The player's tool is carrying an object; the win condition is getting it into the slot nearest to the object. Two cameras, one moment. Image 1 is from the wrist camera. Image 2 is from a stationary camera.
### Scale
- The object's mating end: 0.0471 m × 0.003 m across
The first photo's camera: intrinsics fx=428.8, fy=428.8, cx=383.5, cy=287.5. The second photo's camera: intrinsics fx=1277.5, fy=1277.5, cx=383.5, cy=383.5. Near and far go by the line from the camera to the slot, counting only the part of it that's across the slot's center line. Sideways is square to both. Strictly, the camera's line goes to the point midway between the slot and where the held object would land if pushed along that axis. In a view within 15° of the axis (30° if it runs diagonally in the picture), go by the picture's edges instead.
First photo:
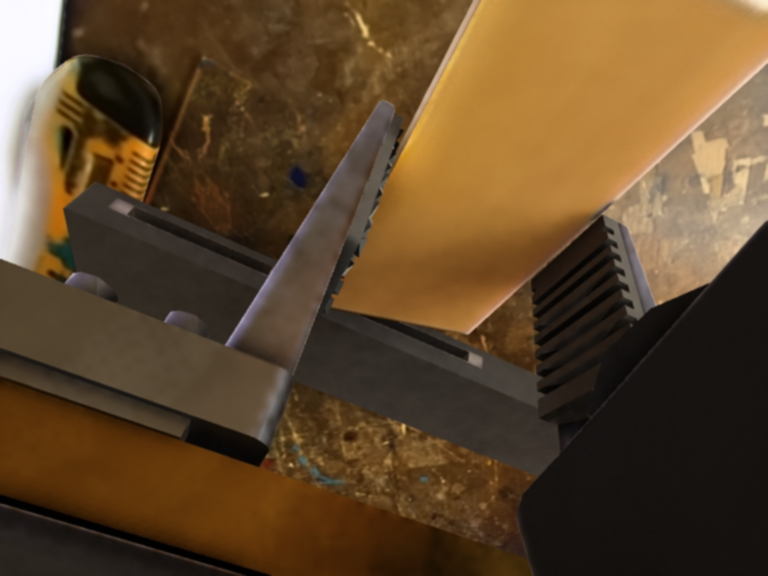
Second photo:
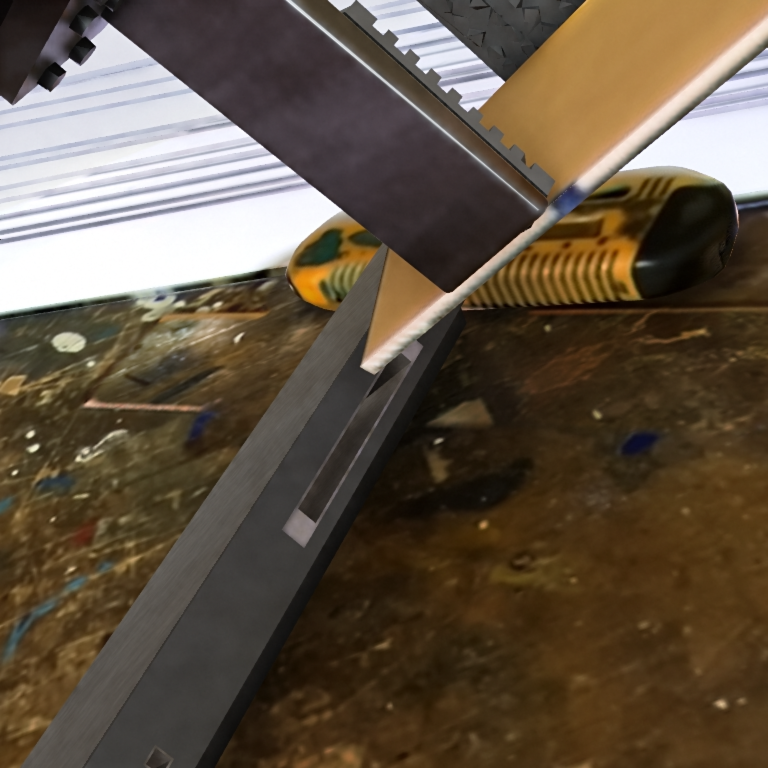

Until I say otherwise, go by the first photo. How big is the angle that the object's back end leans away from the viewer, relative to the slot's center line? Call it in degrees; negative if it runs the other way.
0
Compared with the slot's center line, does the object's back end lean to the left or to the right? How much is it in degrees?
Right, 1 degree
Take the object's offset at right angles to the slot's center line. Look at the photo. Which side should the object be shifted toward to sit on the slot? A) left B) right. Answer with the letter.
B
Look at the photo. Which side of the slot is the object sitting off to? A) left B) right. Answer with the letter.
A
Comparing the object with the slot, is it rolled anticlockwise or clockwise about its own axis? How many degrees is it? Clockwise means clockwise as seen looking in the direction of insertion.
Anticlockwise, 15 degrees
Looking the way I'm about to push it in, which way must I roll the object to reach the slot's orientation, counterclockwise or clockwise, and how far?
Clockwise, 15°.
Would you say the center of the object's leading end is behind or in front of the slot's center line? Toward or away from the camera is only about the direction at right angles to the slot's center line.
In front
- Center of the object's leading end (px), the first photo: (398, 318)
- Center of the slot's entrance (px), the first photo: (411, 332)
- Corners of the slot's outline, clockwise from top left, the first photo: (351, 301), (469, 352), (468, 361), (349, 310)
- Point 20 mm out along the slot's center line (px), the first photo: (437, 301)
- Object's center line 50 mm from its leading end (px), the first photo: (497, 194)
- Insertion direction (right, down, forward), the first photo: [-0.39, 0.58, 0.72]
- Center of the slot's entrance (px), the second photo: (358, 430)
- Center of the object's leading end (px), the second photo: (388, 275)
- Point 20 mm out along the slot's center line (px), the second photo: (417, 384)
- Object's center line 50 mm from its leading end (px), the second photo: (560, 116)
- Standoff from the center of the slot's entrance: 23.8 mm
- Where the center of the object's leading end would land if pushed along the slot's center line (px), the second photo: (322, 336)
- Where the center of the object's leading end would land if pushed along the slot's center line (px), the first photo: (369, 355)
